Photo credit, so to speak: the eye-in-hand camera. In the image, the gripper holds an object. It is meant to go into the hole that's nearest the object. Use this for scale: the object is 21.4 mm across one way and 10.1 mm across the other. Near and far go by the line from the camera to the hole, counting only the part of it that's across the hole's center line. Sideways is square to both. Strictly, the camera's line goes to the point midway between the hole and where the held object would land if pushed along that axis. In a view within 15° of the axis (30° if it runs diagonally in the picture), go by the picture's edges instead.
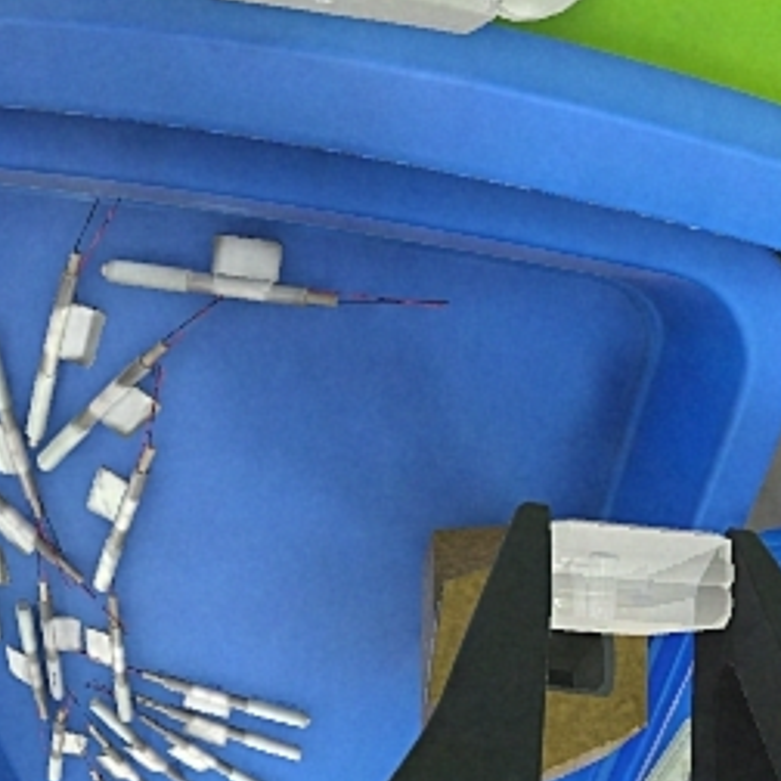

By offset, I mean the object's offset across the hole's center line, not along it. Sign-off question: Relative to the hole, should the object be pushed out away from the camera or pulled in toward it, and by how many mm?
In toward the camera, 2.7 mm
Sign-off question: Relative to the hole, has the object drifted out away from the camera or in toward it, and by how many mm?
Out away from the camera, 2.7 mm
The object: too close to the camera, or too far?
Too far
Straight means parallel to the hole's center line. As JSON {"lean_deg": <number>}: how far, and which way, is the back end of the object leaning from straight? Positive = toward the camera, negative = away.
{"lean_deg": 19.3}
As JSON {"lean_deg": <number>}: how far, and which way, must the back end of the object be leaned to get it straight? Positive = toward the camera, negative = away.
{"lean_deg": -19.3}
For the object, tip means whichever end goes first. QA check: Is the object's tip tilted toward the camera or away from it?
The tip is tilted 19.3° away from the camera.
